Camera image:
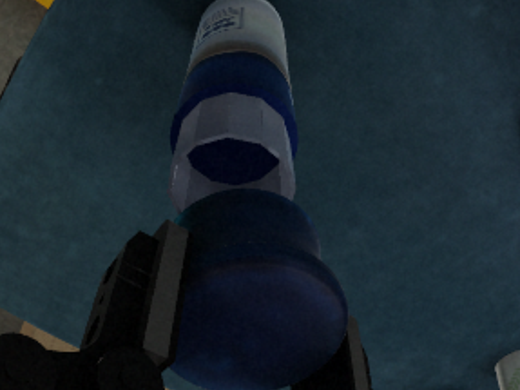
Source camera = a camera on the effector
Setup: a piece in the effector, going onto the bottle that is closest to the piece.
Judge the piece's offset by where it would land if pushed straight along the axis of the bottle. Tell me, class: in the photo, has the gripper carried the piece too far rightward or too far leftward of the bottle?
It has carried it too far rightward.

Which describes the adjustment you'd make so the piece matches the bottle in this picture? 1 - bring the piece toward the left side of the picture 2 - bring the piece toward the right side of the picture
1

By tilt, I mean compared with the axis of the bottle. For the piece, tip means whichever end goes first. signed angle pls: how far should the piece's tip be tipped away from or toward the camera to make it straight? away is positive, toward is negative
-7.8°

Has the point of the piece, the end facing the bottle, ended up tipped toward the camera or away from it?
Away from it

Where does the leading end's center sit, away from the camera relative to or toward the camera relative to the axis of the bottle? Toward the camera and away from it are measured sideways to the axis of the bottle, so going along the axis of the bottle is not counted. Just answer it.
Away

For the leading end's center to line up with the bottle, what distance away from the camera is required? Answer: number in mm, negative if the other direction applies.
-11.3

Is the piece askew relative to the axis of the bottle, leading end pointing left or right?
Left

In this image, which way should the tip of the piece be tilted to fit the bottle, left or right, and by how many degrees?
Right, 5.2 degrees

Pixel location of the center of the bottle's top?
(231, 190)

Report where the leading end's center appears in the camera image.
(241, 258)

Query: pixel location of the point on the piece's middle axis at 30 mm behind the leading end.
(251, 331)

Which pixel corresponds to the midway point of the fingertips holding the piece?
(247, 304)

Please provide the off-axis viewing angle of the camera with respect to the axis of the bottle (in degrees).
36.0 deg

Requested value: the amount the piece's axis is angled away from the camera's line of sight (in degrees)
36.8 deg

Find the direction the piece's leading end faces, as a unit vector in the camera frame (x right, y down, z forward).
[-0.12, -0.53, 0.84]

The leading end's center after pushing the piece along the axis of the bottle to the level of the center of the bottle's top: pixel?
(241, 219)

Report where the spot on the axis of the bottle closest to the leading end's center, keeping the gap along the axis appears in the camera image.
(229, 228)
